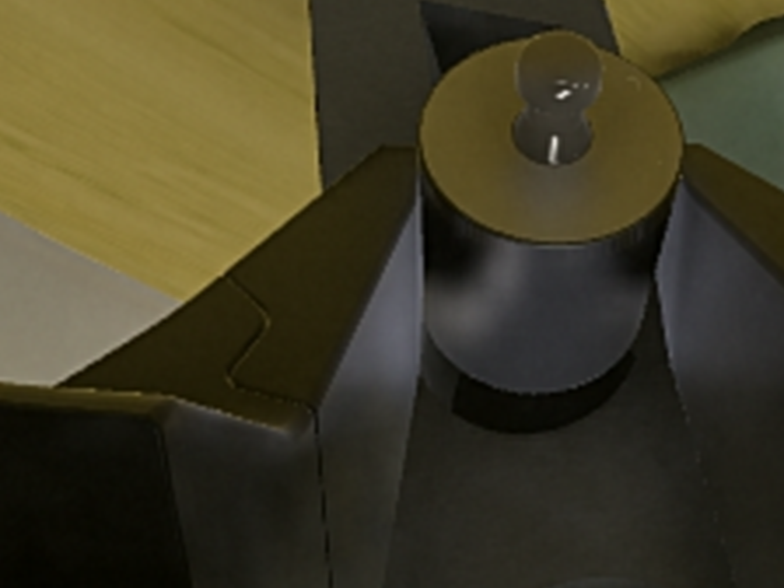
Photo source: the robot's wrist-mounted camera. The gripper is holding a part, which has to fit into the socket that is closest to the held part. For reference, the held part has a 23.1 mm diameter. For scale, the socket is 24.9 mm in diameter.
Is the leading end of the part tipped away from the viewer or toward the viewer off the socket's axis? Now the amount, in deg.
1° toward
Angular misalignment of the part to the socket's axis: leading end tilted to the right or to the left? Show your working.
Leading end at (532, 295)
30 mm back along its center line: (554, 109)
If it were straight, that would be at (486, 128)
The difference has a component of 71.3 px to the right
At about 12.08 px/mm, that's 71.3 / 12.08 = 5.9 mm
Its rear end leans asin(5.9 / 30) = 11° that way, so its leading end points to the left
Final answer: Left
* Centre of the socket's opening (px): (527, 328)
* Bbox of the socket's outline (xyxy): [415, 231, 641, 434]
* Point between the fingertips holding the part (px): (517, 196)
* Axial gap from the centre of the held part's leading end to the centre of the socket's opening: 7.7 mm
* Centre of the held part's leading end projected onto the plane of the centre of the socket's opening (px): (541, 327)
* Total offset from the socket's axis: 1.6 mm
